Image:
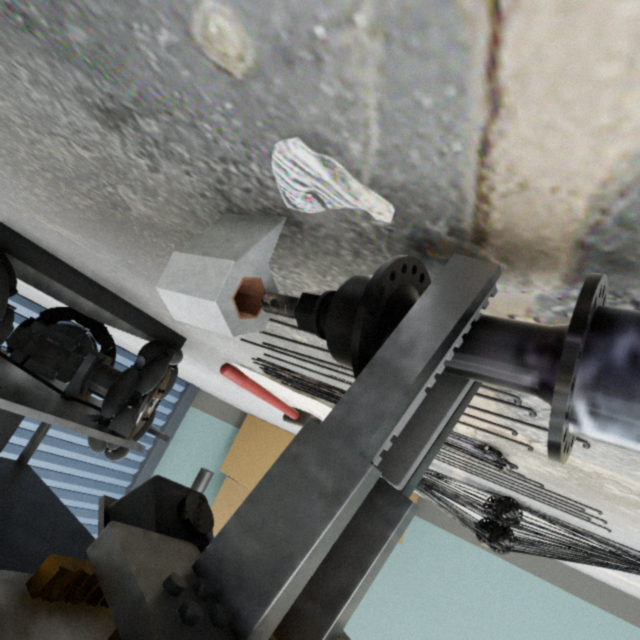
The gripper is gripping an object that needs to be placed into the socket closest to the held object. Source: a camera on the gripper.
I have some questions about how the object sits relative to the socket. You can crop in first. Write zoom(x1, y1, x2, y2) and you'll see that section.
zoom(150, 230, 340, 420)
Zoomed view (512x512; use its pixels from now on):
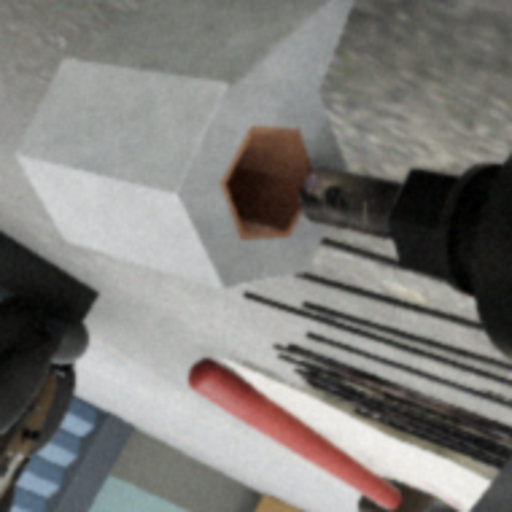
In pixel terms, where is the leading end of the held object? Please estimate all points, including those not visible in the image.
(315, 193)
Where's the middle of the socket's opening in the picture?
(270, 183)
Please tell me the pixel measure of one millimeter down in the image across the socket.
7.6
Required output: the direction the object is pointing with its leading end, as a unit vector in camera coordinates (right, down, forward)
[-0.77, -0.18, 0.61]
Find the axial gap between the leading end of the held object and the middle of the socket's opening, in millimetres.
1
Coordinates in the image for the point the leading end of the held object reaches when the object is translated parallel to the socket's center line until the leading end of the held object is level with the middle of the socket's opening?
(307, 192)
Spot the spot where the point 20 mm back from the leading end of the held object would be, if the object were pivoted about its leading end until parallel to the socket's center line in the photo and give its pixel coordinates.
(427, 218)
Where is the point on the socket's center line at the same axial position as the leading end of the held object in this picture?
(278, 185)
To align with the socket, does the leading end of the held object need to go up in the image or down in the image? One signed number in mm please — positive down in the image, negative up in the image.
0
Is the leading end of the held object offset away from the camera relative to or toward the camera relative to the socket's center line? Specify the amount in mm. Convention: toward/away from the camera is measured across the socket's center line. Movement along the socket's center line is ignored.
7 mm away
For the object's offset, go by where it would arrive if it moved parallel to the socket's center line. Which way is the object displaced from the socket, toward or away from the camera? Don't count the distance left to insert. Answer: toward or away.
away
